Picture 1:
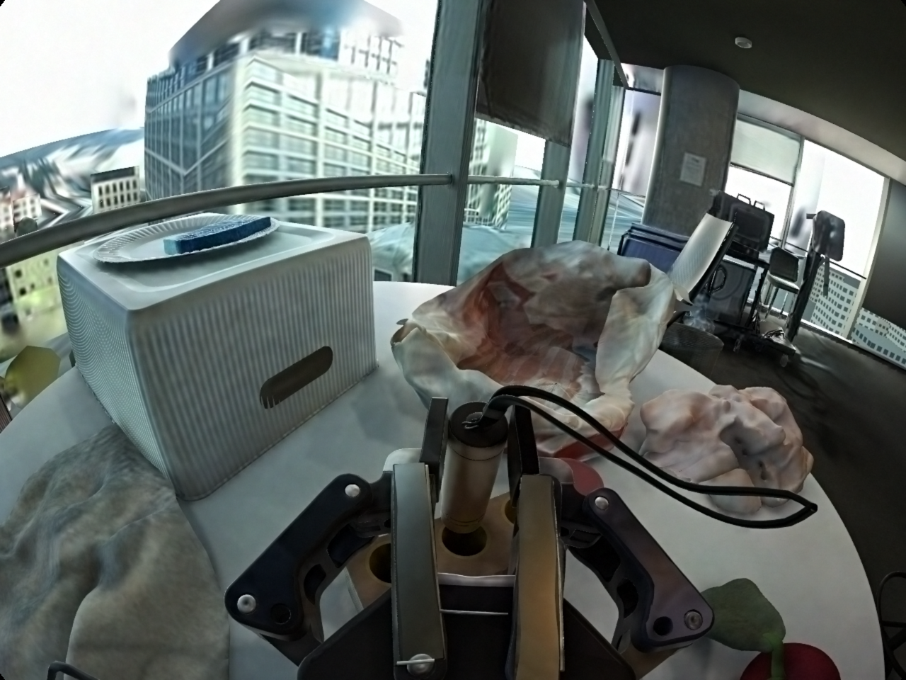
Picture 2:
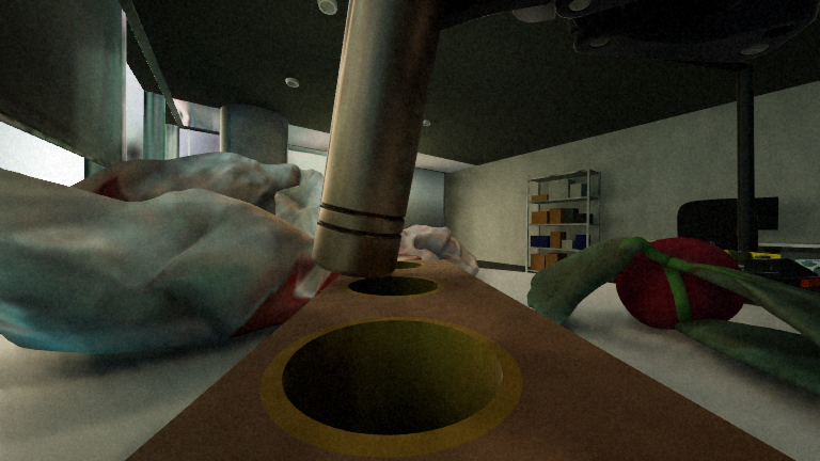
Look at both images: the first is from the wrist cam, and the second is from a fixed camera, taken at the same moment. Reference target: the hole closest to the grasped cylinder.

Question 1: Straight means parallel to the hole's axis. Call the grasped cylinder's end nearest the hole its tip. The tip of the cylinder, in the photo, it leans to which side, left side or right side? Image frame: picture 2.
left

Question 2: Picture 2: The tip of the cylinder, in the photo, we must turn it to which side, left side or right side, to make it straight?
right

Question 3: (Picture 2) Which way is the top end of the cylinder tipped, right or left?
It's tipped right.

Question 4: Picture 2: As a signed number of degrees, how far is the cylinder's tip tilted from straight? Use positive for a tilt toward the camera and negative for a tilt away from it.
-8.4°

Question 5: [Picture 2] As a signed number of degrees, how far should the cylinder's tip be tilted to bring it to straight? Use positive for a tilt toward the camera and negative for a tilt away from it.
+8.4°

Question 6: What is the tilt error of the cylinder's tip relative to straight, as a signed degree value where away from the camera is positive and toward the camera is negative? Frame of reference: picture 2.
+8.4°

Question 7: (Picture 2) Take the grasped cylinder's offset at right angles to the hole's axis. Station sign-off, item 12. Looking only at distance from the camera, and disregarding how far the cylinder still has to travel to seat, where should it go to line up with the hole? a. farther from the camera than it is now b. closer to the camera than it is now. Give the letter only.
b

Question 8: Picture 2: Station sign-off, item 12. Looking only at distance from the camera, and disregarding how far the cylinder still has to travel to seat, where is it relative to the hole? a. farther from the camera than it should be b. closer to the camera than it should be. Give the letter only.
a

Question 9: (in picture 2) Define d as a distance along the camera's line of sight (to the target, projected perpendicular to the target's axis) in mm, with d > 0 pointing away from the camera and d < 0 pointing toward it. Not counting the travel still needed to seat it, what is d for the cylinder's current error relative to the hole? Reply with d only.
5.4

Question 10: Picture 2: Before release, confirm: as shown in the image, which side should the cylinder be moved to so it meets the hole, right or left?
Right
